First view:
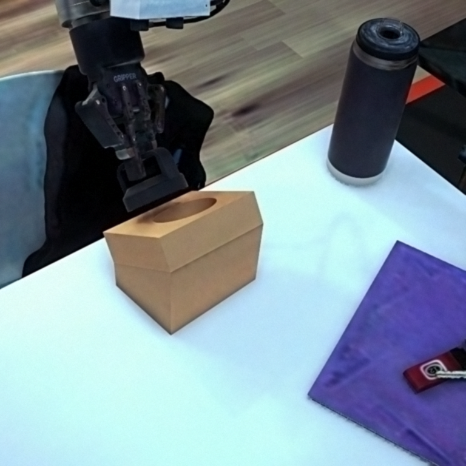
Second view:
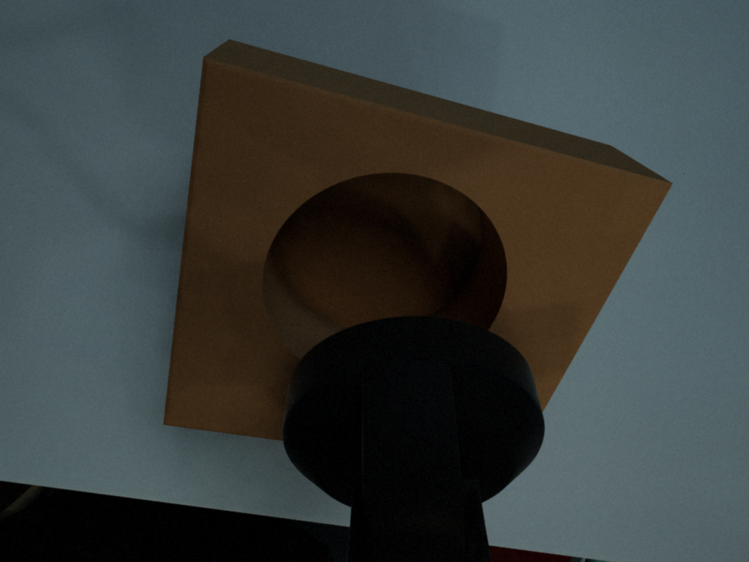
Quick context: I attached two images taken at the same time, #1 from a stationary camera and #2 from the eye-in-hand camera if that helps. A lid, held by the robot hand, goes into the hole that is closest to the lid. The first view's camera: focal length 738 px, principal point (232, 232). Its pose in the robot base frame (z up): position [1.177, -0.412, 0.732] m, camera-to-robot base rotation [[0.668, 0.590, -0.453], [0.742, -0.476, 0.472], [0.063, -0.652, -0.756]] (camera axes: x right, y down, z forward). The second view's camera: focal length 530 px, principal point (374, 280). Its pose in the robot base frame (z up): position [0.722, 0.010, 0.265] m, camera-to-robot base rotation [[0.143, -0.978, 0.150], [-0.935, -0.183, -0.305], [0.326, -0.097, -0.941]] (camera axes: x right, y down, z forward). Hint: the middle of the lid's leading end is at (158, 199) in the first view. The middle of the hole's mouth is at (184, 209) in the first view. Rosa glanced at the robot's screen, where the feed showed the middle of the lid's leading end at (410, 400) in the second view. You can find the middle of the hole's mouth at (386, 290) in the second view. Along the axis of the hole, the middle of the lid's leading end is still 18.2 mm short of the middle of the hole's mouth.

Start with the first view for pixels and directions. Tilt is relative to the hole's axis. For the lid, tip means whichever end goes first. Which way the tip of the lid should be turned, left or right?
It should be turned to the left.
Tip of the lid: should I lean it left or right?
Left.
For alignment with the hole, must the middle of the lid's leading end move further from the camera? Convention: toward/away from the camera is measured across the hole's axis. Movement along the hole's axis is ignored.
no
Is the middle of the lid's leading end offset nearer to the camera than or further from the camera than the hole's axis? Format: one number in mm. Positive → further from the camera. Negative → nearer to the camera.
+16
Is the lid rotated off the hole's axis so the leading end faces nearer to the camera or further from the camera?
nearer
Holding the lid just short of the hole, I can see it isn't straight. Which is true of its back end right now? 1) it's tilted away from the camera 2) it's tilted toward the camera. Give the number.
1
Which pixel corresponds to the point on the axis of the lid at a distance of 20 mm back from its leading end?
(151, 183)
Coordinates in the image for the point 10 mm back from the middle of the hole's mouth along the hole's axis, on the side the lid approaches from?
(182, 201)
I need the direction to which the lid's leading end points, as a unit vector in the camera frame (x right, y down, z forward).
[0.39, 0.92, 0.08]
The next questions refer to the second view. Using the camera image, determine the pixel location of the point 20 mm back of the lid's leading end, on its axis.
(413, 459)
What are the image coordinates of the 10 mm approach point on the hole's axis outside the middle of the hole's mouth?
(389, 308)
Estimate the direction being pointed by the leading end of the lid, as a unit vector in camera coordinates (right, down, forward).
[0.00, -0.67, 0.74]
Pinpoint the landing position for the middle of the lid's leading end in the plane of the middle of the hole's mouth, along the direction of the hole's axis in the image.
(402, 362)
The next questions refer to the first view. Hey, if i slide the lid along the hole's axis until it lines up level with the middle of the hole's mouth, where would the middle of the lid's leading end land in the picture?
(163, 213)
